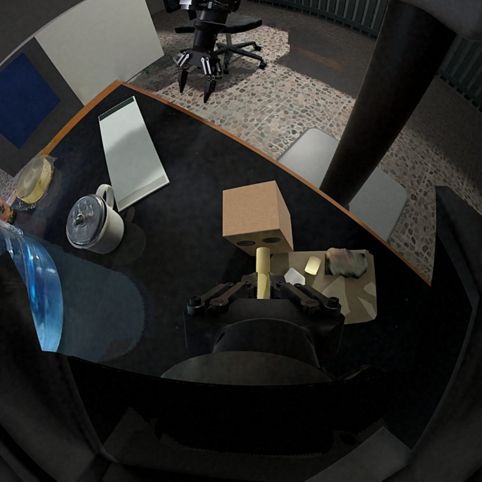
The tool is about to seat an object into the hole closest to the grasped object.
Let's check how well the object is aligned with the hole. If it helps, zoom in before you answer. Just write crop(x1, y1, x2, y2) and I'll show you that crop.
crop(210, 230, 310, 330)
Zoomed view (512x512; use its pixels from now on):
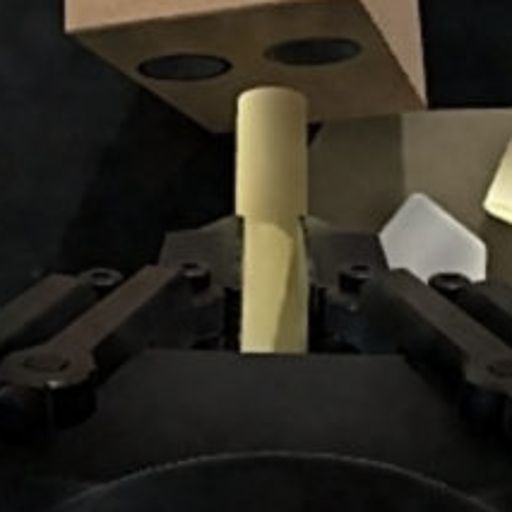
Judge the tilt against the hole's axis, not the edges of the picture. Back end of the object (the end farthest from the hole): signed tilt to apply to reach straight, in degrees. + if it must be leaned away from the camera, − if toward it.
8°
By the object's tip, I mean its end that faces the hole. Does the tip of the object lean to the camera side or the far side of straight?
It leans to the far side, by 8°.
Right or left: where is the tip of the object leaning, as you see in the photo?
right
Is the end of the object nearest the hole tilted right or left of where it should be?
right
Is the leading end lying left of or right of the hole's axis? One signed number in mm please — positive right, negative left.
-8.9
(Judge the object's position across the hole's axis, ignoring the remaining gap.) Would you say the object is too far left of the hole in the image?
Yes
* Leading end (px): (272, 100)
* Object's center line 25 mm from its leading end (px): (271, 218)
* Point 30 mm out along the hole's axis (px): (321, 196)
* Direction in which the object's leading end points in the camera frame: [0.04, -0.91, 0.40]
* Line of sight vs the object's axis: 68°
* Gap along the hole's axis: 9.6 mm
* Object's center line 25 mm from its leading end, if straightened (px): (277, 221)
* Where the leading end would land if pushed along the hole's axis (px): (269, 54)
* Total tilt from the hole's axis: 8°
